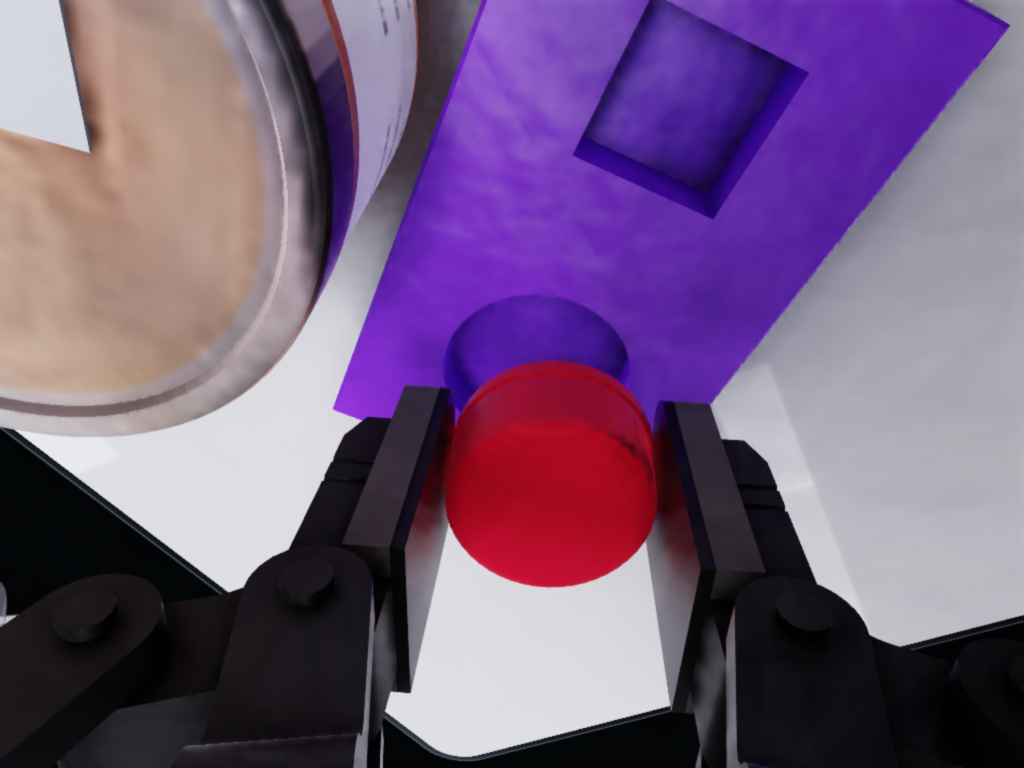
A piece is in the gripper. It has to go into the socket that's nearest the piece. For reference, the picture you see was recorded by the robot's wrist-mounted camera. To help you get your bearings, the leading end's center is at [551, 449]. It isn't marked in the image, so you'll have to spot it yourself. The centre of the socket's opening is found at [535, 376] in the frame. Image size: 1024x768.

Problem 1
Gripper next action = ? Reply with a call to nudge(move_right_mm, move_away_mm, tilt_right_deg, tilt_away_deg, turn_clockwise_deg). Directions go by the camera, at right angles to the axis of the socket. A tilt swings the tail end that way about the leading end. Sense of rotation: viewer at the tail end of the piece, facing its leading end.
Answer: nudge(-3.7, 2.2, -1, 8, 0)

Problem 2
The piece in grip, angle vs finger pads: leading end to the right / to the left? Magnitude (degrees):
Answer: 0 degrees

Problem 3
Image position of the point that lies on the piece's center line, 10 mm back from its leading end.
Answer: [550, 489]

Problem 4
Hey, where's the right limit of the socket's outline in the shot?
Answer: [631, 385]

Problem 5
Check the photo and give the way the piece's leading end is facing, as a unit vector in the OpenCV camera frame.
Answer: [0.07, -0.49, 0.87]

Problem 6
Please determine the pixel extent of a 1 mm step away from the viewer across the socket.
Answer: 4.6

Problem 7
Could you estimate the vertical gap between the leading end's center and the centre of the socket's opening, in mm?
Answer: 20

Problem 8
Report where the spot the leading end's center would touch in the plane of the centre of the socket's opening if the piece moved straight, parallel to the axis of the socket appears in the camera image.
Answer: [558, 367]

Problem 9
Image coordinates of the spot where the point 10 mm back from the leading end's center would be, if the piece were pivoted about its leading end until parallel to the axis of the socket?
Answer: [548, 497]

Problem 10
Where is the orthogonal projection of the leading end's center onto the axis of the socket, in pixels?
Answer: [526, 457]
